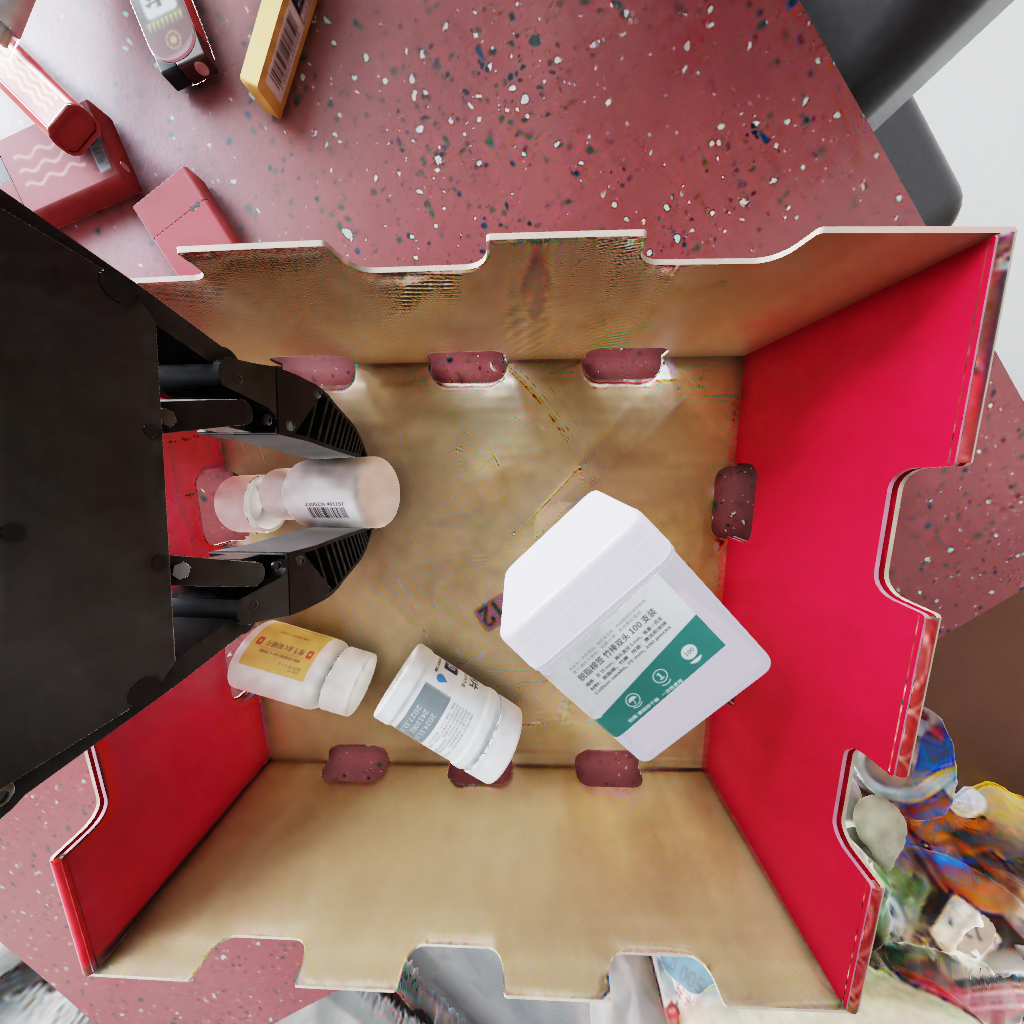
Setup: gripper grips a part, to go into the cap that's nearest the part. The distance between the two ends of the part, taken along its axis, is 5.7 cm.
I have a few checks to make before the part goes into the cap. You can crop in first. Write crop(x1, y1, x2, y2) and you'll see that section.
crop(190, 350, 470, 630)
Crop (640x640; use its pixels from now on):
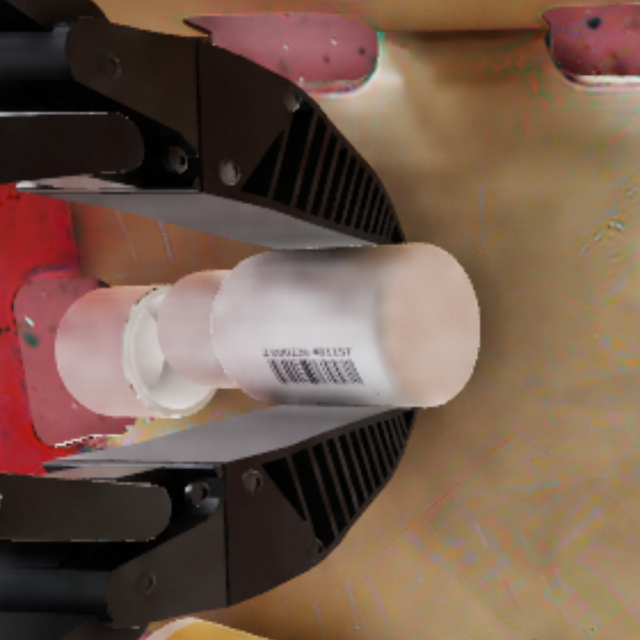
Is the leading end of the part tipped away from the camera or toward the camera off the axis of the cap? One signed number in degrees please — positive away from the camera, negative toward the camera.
11.6
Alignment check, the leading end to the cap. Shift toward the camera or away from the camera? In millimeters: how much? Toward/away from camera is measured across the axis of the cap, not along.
away, 3.0 mm
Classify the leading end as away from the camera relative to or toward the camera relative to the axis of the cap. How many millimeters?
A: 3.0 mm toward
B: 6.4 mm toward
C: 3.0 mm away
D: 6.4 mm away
A
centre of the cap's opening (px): (178, 351)
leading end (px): (214, 329)
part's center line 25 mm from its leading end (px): (306, 327)
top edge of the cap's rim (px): (175, 292)
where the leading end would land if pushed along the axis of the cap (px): (167, 330)
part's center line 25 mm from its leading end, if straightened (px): (322, 327)
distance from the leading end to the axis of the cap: 5.6 mm
